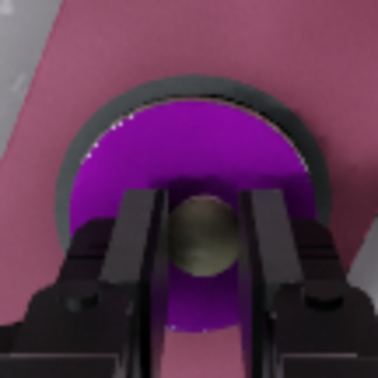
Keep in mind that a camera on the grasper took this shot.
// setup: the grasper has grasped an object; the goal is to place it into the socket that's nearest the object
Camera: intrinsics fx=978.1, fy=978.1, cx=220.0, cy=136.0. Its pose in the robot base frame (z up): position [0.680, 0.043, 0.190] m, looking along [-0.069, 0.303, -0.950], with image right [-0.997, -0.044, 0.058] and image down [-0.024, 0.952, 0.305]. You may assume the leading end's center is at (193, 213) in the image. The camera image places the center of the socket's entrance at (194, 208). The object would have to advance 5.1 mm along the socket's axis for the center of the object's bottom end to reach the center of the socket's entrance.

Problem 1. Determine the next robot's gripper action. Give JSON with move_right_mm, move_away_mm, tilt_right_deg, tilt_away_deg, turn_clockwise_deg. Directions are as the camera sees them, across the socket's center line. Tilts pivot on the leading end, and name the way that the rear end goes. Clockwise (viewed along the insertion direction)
{"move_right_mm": 0.2, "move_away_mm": 1.3, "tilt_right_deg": 3, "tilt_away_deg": 1, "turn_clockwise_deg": 0}
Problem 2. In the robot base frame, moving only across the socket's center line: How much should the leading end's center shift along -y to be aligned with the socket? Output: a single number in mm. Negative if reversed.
-1.2
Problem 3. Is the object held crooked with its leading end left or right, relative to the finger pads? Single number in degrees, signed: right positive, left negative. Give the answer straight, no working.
0.1
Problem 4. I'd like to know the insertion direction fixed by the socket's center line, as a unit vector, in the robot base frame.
[0.00, 0.00, -1.00]
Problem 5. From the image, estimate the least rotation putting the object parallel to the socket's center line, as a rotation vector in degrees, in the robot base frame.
[-1, -3, 0]
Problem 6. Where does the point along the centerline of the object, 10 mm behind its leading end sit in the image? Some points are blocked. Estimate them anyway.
(192, 235)
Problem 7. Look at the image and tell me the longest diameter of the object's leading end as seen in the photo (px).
243 px
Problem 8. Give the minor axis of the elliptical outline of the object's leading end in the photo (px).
226 px
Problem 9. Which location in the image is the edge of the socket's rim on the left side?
(73, 219)
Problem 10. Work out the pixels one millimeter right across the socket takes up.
5.6
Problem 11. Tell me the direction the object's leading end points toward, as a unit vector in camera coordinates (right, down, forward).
[-0.01, -0.29, 0.96]
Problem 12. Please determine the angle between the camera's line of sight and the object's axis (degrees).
21.2°
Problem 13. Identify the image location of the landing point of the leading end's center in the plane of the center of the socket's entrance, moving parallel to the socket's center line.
(192, 202)
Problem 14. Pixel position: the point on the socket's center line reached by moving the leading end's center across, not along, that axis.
(195, 219)
